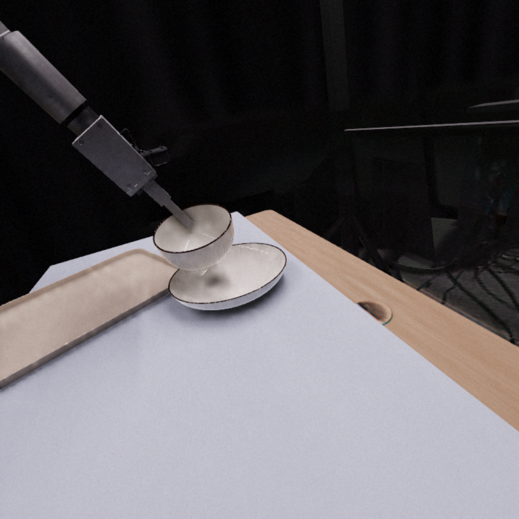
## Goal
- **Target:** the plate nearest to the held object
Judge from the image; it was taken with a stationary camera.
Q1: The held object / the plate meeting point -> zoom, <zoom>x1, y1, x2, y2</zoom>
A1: <zoom>50, 120, 320, 390</zoom>
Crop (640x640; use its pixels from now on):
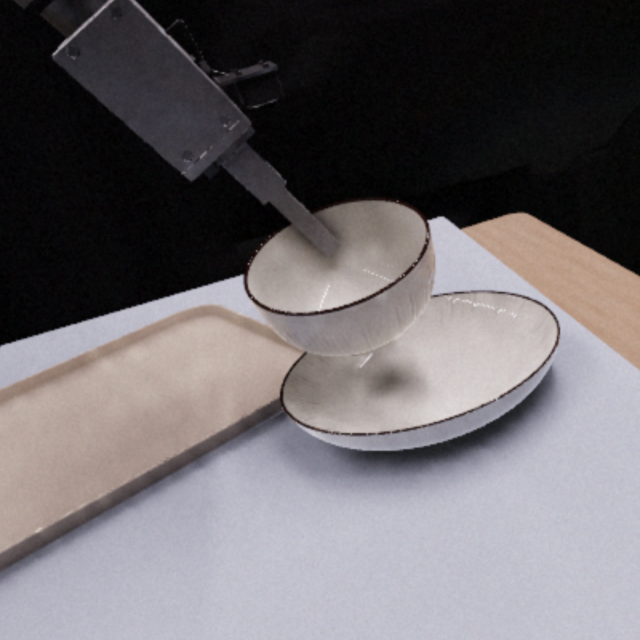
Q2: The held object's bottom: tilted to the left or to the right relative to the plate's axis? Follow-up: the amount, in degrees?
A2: 3° right
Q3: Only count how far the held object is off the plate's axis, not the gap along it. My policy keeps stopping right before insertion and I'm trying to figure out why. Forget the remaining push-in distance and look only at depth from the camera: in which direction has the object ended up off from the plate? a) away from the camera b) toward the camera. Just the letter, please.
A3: a
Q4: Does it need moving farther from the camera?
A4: No.
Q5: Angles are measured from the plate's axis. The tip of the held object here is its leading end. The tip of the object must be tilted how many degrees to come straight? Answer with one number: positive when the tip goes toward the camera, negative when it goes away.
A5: +16°
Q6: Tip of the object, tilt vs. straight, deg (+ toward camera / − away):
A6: -16°
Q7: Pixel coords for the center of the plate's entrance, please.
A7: (419, 350)
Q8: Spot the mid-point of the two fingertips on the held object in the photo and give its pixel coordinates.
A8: (330, 245)
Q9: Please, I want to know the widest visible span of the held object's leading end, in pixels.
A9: 83
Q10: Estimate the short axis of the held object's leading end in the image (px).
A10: 51
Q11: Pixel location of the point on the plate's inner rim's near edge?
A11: (445, 418)
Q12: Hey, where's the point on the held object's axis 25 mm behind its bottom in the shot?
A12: (356, 299)
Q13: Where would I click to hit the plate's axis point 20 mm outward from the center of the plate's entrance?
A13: (412, 322)
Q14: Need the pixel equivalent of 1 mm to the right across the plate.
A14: 1.6
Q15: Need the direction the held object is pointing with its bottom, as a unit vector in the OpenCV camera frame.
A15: [0.18, 0.73, 0.66]
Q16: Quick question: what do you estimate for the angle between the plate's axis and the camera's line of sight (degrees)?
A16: 65
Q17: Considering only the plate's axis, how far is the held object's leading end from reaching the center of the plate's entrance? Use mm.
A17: 10.1 mm
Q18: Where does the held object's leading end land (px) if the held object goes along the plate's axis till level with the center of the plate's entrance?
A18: (372, 341)
